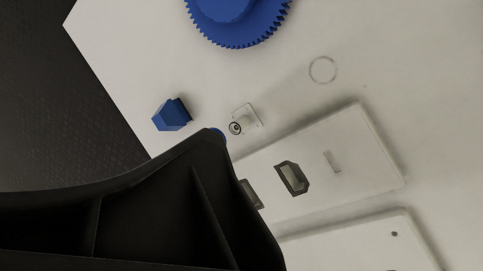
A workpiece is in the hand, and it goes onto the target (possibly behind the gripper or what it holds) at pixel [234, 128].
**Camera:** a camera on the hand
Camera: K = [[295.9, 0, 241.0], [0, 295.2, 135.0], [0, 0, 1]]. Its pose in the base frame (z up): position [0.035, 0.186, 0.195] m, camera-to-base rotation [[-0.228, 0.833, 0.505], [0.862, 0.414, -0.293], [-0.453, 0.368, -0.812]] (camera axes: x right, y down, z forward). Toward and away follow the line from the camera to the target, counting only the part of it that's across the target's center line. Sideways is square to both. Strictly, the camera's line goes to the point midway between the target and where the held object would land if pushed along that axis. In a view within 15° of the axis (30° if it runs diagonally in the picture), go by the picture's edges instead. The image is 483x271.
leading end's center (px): [214, 139]
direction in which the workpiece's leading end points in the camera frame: [0.40, -0.31, 0.86]
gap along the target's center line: 20.8 mm
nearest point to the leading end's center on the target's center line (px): [216, 142]
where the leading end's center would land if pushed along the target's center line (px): [233, 126]

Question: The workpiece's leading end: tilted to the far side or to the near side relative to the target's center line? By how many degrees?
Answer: 5 degrees to the far side

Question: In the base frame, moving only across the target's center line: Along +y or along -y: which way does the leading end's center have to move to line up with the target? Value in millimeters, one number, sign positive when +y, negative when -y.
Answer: 1.2

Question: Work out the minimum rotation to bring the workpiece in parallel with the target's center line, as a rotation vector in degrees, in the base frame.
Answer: [2, 5, 0]

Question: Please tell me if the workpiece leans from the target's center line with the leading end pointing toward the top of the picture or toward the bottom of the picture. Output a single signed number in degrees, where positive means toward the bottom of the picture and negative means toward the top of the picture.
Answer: 1

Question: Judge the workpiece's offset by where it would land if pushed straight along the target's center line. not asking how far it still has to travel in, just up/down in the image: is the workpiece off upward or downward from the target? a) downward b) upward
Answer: b

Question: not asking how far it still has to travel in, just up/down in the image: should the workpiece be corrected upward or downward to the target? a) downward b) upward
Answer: a
